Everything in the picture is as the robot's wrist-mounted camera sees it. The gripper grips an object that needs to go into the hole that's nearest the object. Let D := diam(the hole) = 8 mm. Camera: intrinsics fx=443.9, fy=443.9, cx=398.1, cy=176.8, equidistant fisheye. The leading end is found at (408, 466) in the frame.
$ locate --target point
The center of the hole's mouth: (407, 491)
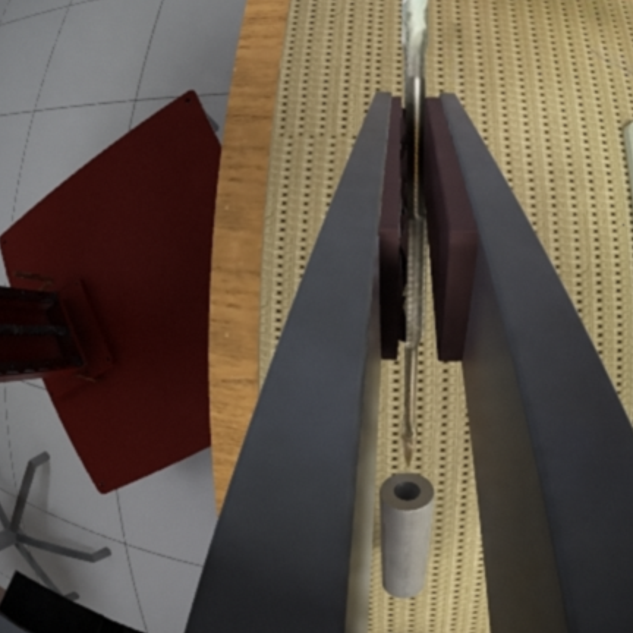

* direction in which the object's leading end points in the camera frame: [-0.01, 1.00, 0.01]
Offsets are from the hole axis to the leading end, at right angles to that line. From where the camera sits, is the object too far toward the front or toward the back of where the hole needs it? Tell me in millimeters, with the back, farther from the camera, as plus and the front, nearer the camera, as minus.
-8.2 mm
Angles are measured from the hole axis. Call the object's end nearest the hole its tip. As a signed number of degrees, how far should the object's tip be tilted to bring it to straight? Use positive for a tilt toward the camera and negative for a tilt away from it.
-9°
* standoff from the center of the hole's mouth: 20.3 mm
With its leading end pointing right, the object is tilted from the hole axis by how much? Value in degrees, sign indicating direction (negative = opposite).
0
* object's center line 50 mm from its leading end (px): (412, 287)
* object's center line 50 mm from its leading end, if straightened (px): (413, 300)
